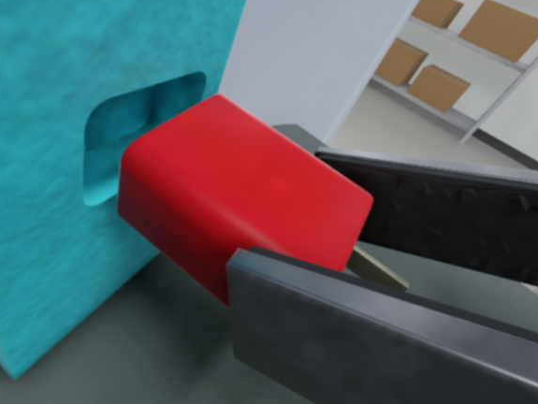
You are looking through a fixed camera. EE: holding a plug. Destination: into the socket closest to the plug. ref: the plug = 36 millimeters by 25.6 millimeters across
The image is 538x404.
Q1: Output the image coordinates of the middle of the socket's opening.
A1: (150, 135)
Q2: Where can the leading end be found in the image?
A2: (169, 150)
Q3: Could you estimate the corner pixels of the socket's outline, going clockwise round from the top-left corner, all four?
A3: (84, 105), (210, 67), (186, 152), (82, 213)
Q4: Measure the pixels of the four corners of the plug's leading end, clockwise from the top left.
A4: (116, 145), (222, 85), (200, 153), (112, 219)
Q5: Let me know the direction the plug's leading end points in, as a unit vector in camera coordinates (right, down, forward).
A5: [-0.79, -0.59, 0.20]
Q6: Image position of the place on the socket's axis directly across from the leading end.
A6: (163, 144)
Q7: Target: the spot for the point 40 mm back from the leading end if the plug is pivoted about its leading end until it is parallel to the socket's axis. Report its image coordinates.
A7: (307, 244)
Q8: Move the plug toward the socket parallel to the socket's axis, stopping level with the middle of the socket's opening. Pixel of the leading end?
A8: (157, 141)
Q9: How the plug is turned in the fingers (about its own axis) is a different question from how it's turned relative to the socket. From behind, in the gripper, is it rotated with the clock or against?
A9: against
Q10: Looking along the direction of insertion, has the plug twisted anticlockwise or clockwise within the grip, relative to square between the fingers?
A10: anticlockwise
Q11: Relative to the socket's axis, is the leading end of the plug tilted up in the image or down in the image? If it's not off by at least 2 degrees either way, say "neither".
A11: Up
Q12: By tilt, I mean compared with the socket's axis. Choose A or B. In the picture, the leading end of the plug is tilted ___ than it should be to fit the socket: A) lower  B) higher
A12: B
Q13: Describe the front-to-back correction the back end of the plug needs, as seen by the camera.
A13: Leaning toward the camera
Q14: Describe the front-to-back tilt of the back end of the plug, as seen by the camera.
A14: Leaning away from the camera
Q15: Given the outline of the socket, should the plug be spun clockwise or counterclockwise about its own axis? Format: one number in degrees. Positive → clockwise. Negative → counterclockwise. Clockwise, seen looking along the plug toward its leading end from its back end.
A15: 6.6
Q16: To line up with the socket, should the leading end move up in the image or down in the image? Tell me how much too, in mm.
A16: Up, 0.4 mm
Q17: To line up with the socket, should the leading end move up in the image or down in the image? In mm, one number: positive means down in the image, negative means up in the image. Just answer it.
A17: -0.4
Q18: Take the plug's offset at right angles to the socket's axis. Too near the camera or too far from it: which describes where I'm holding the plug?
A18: Too far from it.
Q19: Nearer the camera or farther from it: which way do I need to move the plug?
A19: Nearer the camera.
